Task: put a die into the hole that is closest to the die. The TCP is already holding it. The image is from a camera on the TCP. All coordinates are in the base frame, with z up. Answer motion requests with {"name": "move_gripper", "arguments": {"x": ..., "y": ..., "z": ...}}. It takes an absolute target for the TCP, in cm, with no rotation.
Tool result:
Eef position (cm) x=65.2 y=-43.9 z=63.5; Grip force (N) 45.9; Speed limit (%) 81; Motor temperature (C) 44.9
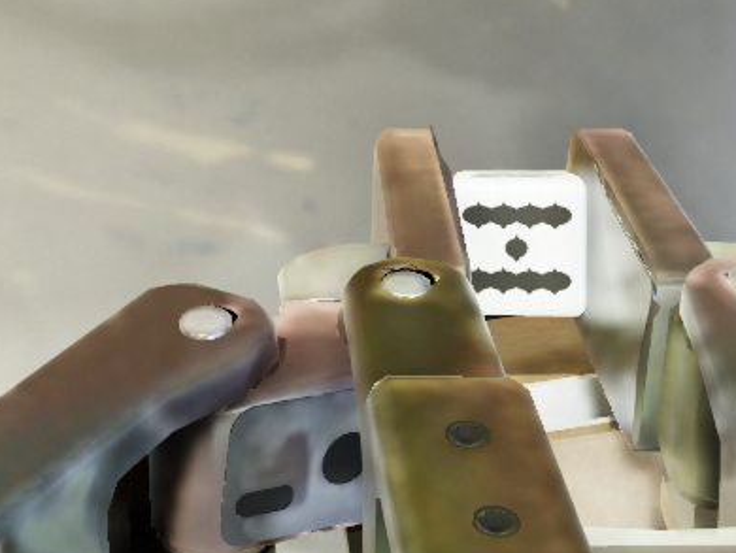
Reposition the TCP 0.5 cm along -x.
{"name": "move_gripper", "arguments": {"x": 64.7, "y": -43.9, "z": 63.5}}
